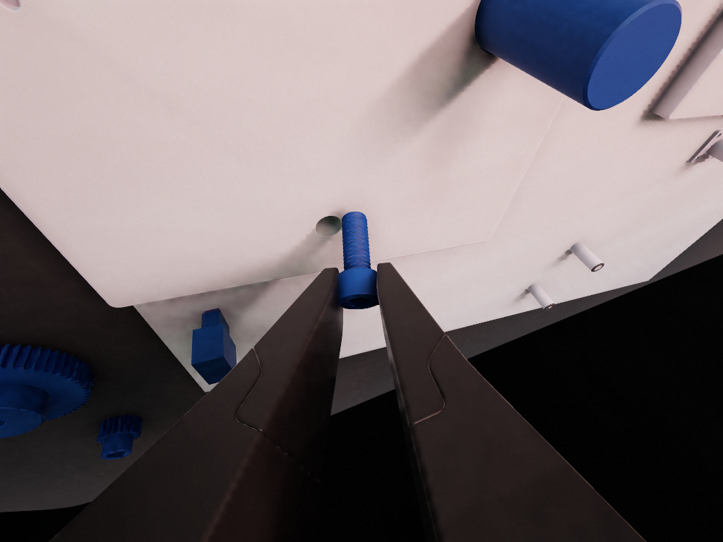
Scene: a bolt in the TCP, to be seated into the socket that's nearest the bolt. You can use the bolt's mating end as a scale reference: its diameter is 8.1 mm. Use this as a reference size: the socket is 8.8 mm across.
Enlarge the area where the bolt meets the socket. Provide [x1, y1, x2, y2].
[270, 120, 480, 330]
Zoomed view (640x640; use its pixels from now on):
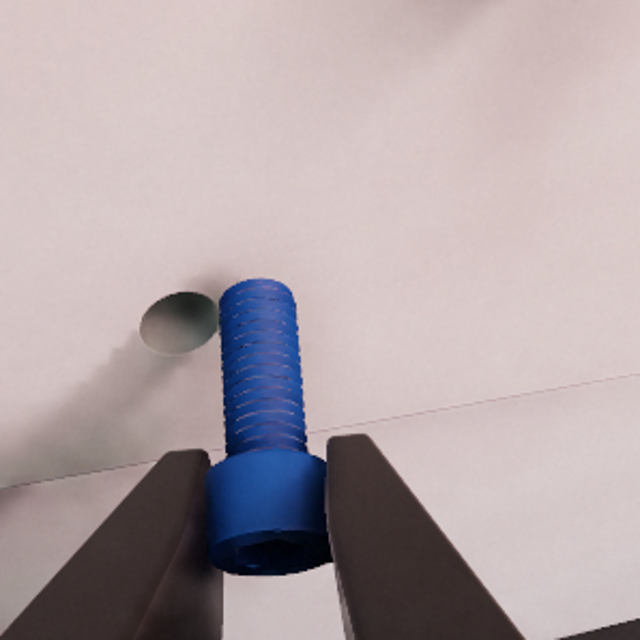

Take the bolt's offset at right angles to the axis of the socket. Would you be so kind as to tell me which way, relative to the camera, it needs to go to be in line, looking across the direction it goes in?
Away from the camera

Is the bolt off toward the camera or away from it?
toward

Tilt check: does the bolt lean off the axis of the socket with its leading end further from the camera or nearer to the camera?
nearer

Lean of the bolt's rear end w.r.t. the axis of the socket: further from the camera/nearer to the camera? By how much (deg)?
further, 11 degrees
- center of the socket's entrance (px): (180, 325)
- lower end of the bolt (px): (257, 301)
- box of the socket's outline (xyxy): [140, 293, 218, 354]
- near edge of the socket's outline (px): (167, 296)
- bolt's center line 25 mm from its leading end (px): (271, 522)
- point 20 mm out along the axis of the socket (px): (226, 455)
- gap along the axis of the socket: 5.8 mm
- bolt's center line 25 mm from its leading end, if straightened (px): (335, 479)
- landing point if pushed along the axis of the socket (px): (242, 267)
